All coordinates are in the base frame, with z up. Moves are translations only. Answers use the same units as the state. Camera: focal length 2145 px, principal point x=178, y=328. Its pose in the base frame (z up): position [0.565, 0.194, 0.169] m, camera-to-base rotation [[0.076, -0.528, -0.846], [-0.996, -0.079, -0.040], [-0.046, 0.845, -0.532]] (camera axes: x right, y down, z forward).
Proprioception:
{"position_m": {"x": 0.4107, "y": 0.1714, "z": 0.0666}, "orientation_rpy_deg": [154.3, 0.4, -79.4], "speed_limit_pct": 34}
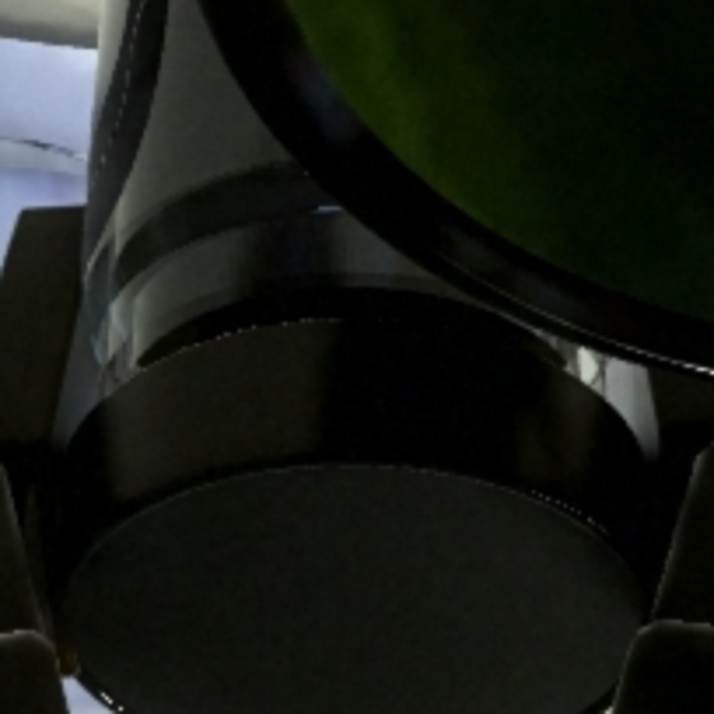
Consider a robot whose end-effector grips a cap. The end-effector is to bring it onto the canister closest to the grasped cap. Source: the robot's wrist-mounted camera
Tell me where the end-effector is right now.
{"x": 0.4107, "y": 0.1714, "z": 0.0666}
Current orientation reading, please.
[154.3, 0.4, -79.4]
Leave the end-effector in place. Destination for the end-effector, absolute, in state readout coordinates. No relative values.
{"x": 0.4107, "y": 0.1714, "z": 0.0666}
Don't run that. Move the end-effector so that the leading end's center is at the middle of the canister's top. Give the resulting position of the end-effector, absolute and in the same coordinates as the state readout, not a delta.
{"x": 0.4112, "y": 0.1717, "z": 0.0535}
